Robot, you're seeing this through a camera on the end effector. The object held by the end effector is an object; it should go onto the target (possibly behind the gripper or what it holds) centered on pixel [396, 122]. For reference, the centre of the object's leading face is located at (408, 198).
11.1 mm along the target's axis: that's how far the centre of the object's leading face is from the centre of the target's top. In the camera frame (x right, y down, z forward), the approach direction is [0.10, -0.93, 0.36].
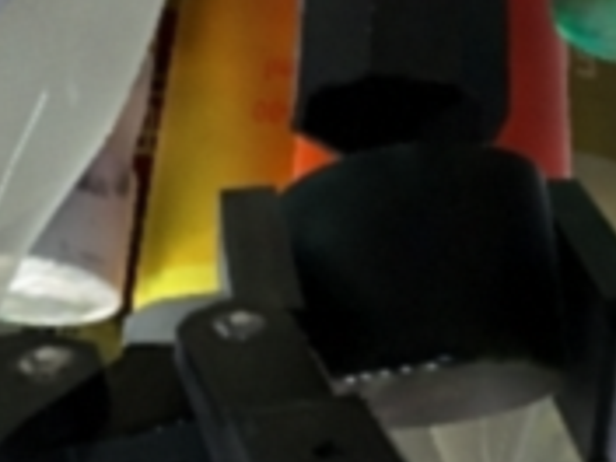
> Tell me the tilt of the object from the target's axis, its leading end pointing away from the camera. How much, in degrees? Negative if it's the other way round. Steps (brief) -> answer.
If it were straight, the object would be seen about 67° from end-on
It's seen about 69° from end-on
Its back end leans 69 - 67 = 2° away from the camera, so its leading end points toward the camera
So: -2

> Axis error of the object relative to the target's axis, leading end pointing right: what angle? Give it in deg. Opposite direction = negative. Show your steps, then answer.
Leading end at (408, 198)
20 mm back along its center line: (427, 354)
If it were straight, that would be at (401, 354)
The difference has a component of 25.6 px right
At about 8.43 px/mm, that's 25.6 / 8.43 = 3.0 mm
Its back end leans asin(3.0 / 20) = 9° that way, so its leading end points left
So: -9

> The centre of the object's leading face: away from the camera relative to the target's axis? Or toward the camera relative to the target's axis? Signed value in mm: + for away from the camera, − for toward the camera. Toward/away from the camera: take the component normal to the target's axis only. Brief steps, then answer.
Leading end at (408, 198), target at (396, 122)
Gap along the axis ≈ 11.1 mm
Pushed straight on, it lands at (411, 117)
Its miss has a component of 6.0 px toward the camera
Scale that way ≈ 3.49 px/mm
Offset = 6.0 / 3.49 = 1.7 mm
So: -1.7

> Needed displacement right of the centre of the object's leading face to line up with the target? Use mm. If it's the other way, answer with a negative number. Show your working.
Leading end at (408, 198), target at (396, 122)
Gap along the axis ≈ 11.1 mm
Pushed straight on, it lands at (411, 117)
Its miss has a component of 14.4 px right
Scale that way ≈ 7.84 px/mm
Offset = 14.4 / 7.84 = 1.8 mm
So: -1.8

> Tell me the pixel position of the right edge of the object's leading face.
(545, 184)

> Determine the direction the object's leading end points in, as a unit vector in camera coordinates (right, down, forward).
[-0.05, -0.93, 0.36]

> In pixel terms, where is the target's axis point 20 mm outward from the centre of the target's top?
(390, 270)

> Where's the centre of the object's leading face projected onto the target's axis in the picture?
(393, 203)
